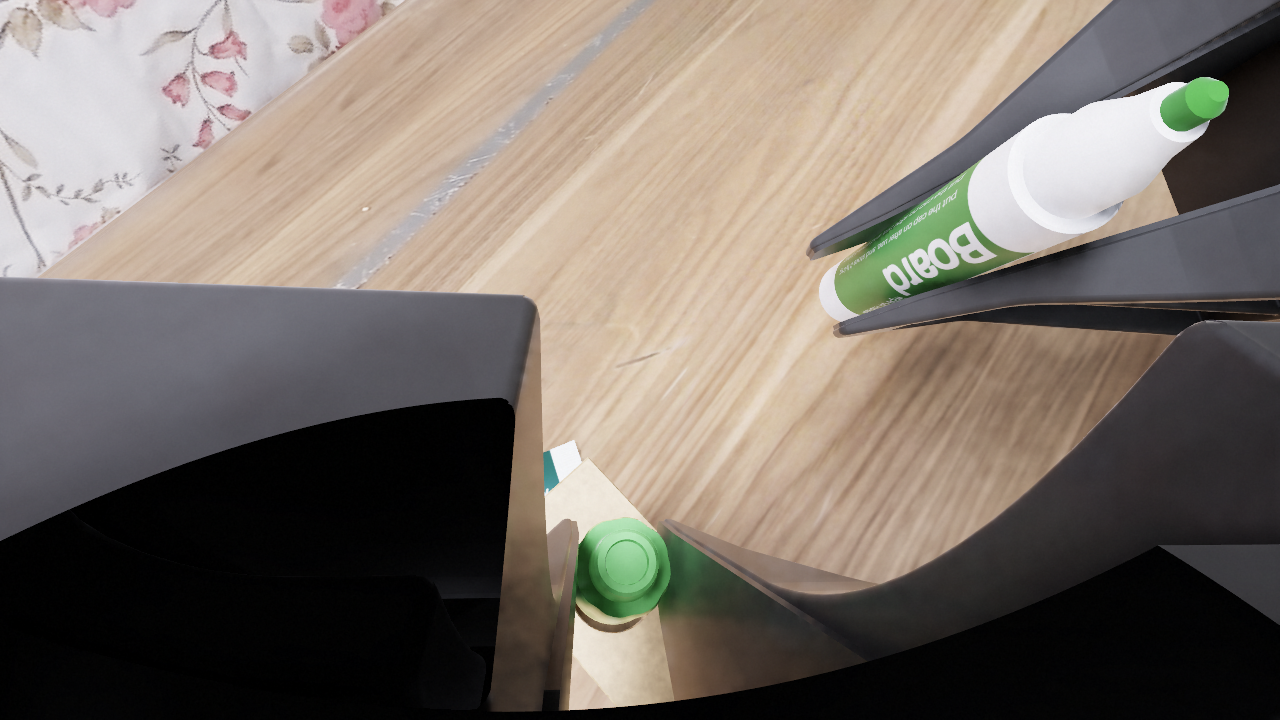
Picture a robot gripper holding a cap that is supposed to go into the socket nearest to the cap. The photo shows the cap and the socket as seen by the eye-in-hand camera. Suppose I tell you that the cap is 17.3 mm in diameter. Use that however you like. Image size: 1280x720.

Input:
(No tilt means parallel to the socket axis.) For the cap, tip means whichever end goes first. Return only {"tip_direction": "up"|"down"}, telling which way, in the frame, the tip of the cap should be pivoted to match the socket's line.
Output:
{"tip_direction": "up"}
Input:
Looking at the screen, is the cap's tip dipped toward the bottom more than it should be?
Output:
Yes
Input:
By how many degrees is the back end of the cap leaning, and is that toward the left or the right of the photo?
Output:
4°, toward the right.
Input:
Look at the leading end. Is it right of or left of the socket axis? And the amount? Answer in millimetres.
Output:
0 mm
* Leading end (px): (613, 577)
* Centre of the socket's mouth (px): (612, 585)
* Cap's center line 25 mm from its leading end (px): (625, 563)
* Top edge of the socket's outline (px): (613, 540)
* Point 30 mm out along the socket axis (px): (614, 577)
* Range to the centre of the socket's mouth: 17.1 cm
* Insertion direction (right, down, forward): [-0.05, 0.36, 0.93]
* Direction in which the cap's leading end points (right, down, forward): [-0.11, 0.39, 0.92]
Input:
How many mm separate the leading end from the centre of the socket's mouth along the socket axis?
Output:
Can't tell exactly from nearly end-on: about 18 to 36 mm. A look from the side would settle it.
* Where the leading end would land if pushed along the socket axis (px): (611, 585)
